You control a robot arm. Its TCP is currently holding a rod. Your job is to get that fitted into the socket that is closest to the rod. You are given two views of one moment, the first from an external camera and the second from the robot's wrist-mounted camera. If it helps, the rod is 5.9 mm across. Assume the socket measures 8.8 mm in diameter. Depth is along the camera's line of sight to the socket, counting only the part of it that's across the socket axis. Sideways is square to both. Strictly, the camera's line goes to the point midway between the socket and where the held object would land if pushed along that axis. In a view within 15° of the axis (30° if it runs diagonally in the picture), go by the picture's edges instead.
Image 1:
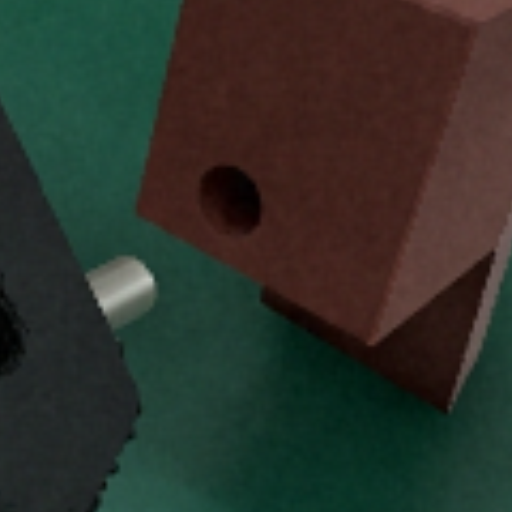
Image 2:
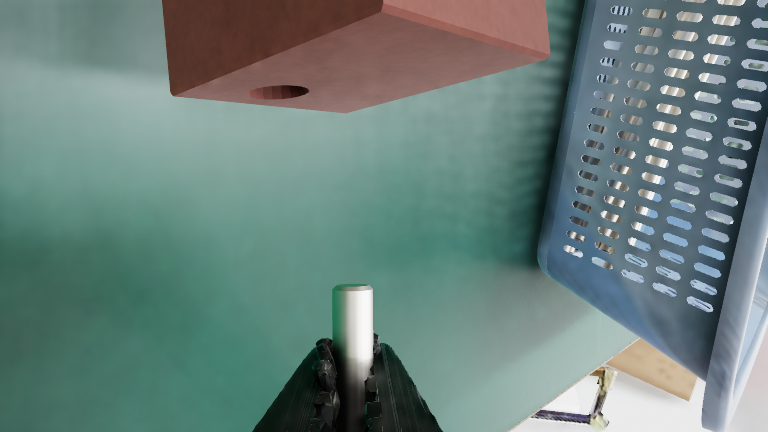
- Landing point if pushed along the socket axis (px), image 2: (334, 91)
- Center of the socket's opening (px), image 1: (229, 201)
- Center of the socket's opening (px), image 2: (278, 92)
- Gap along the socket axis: 28.9 mm
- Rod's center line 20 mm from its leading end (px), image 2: (353, 421)
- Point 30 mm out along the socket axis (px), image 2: (297, 299)
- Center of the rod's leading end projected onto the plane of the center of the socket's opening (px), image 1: (288, 195)
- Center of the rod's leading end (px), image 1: (136, 282)
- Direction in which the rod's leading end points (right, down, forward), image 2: [-0.01, -1.00, 0.02]
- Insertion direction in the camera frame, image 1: [0.55, -0.28, 0.79]
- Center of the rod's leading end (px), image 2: (352, 285)
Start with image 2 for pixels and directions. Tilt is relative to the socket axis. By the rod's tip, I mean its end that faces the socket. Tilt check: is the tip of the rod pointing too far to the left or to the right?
right
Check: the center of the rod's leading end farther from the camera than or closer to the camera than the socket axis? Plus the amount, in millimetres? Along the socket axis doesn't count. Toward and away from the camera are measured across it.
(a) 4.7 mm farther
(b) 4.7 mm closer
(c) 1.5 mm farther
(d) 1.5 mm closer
c
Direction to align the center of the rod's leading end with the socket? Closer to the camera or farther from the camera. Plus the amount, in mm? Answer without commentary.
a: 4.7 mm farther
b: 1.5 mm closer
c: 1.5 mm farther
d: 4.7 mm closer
b
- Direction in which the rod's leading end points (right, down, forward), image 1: [0.61, -0.30, 0.73]
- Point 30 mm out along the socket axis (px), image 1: (65, 290)
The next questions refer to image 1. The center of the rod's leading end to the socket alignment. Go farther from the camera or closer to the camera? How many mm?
Farther, 7.8 mm
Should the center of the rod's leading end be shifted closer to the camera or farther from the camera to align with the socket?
Farther
